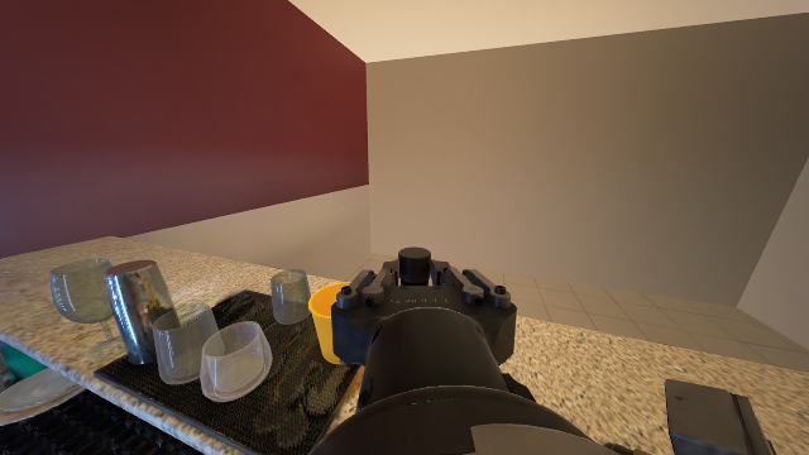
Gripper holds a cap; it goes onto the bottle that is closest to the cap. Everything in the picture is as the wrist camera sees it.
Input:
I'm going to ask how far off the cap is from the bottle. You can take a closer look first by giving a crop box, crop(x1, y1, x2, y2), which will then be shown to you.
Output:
crop(360, 190, 490, 320)
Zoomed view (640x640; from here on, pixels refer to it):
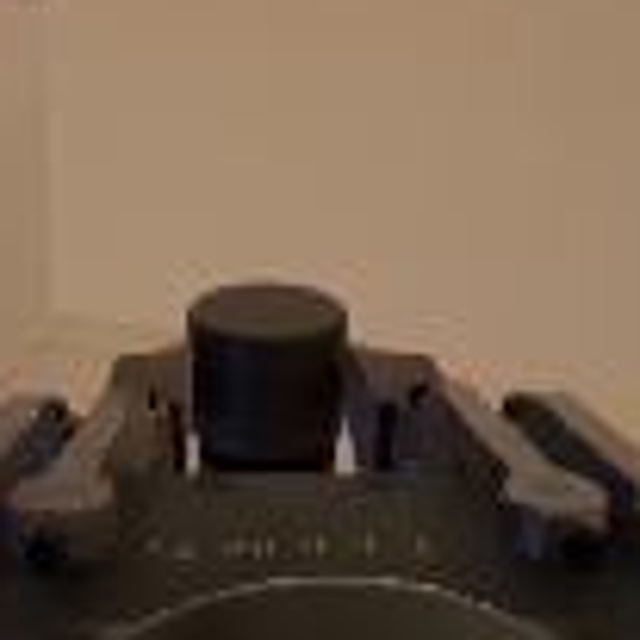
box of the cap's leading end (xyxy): [187, 388, 344, 460]
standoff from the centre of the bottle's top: 4.8 mm

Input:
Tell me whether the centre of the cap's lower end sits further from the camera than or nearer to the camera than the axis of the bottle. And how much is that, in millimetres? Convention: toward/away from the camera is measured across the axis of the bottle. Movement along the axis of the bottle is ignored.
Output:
Can't tell exactly from this view: probably between 4.0 mm nearer and 7.0 mm further. I'd look again from closer, or from another side.
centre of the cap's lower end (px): (265, 421)
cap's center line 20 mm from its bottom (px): (266, 327)
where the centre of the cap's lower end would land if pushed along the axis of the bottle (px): (265, 443)
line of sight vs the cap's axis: 63°
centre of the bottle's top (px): (267, 442)
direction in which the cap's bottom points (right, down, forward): [0.00, 0.96, 0.26]
